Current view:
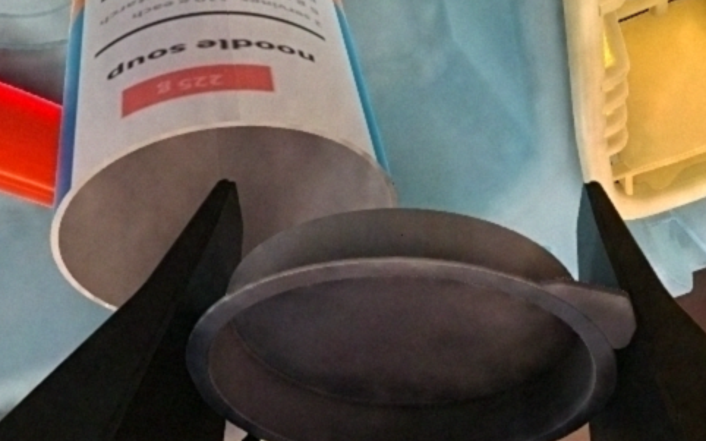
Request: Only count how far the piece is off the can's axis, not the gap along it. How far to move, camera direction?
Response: 2.8 mm away from the camera.
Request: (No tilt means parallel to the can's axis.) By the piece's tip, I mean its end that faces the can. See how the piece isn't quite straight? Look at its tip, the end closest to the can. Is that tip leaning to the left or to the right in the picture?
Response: Right
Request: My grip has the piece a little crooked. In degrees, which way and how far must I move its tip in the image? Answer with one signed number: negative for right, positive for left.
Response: 15°
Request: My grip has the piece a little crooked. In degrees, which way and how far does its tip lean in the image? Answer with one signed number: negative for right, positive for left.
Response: -15°
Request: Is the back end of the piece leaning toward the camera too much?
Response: Yes
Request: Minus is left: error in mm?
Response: 26.2 mm
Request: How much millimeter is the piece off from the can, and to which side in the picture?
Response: 26.2 mm to the right
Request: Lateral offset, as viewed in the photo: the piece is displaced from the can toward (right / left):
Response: Right
